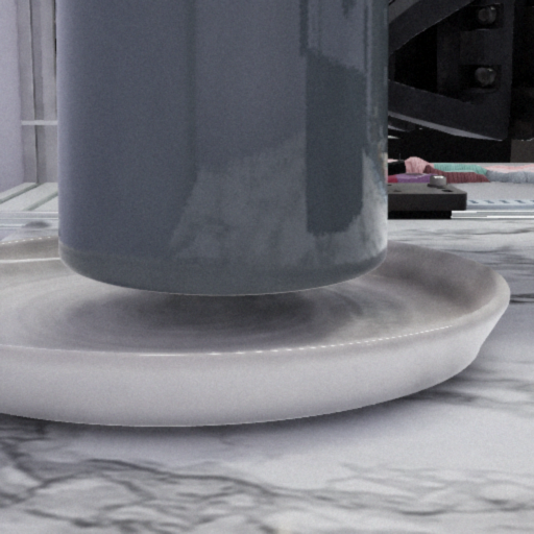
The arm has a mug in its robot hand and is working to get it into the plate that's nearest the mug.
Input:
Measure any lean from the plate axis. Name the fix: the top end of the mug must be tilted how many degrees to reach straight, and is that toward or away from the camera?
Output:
4.1 degrees away from the camera
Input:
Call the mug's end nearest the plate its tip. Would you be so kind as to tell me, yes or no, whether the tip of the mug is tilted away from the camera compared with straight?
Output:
Yes
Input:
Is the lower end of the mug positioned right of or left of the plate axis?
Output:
Right
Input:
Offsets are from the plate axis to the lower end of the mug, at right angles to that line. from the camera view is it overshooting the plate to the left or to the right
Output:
to the right
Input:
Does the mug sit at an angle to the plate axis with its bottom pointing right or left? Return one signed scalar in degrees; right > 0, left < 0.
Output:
-0.1
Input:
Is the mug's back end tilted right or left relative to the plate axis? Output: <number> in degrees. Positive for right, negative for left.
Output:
0.1
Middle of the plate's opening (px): [190, 271]
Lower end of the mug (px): [224, 252]
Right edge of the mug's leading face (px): [383, 251]
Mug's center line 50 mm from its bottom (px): [223, 81]
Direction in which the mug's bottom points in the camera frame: [-0.01, 0.97, 0.25]
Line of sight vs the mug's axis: 76.4 deg
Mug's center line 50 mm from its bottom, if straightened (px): [223, 80]
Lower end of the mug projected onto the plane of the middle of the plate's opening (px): [224, 270]
